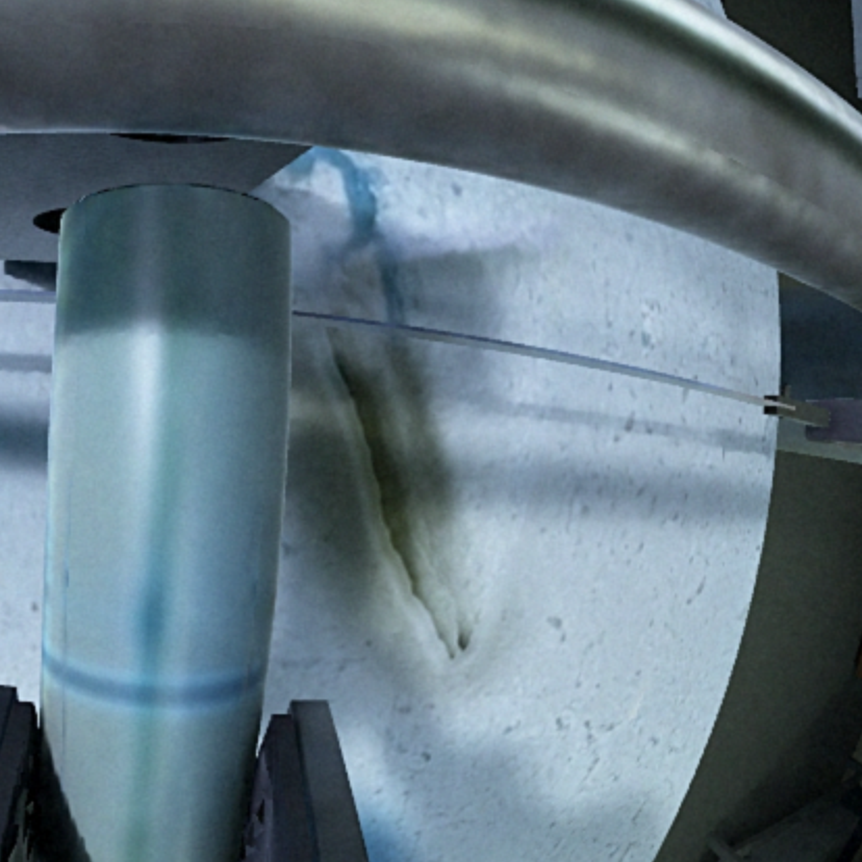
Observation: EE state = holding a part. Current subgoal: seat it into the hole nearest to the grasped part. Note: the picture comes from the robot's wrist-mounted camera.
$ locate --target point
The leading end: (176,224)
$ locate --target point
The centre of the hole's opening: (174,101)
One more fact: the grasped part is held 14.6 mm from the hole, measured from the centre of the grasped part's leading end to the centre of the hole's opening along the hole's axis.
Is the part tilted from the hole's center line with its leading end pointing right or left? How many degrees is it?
Left, 0.1 degrees
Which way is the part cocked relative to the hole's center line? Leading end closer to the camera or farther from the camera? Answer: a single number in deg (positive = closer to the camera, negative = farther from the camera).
-4.8
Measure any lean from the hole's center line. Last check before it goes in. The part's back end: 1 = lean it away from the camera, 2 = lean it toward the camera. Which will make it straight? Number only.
1
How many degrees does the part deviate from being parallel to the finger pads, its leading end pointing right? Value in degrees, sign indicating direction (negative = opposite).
0.0
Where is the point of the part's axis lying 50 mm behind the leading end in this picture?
(152,692)
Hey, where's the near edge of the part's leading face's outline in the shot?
(177,180)
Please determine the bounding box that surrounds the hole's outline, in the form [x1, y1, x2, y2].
[56, 43, 292, 143]
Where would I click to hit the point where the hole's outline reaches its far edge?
(174,143)
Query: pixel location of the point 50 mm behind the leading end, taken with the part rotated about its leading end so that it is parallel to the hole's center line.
(152,676)
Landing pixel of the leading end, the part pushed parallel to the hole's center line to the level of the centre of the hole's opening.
(178,101)
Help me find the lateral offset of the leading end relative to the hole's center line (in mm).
0 mm
